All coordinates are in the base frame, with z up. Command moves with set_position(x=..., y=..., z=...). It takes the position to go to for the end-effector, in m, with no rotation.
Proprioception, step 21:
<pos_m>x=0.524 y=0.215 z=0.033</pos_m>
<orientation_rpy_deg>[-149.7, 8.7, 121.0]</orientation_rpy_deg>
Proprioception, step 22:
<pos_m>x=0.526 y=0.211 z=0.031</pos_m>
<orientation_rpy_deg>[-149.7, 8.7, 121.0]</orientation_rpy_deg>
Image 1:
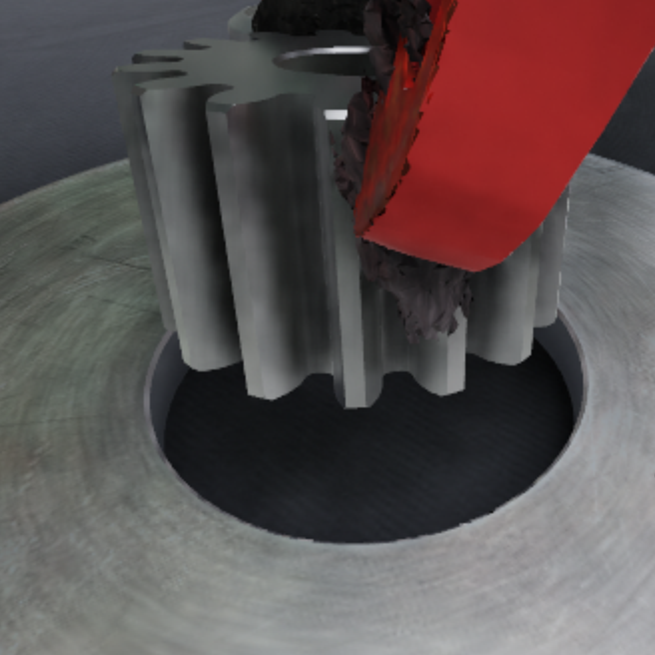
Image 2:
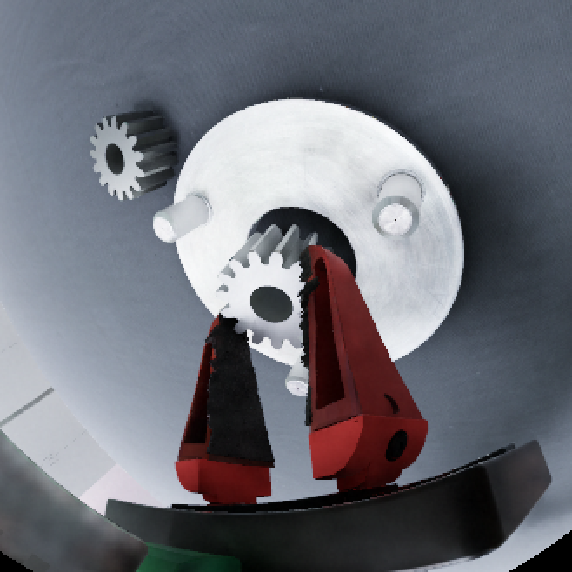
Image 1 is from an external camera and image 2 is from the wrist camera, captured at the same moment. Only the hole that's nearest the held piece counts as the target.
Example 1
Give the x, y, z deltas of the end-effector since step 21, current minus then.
x=0.002 y=-0.004 z=-0.002

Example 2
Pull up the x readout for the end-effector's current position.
0.526

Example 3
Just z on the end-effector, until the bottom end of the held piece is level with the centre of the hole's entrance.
set_position(x=0.526, y=0.211, z=0.022)
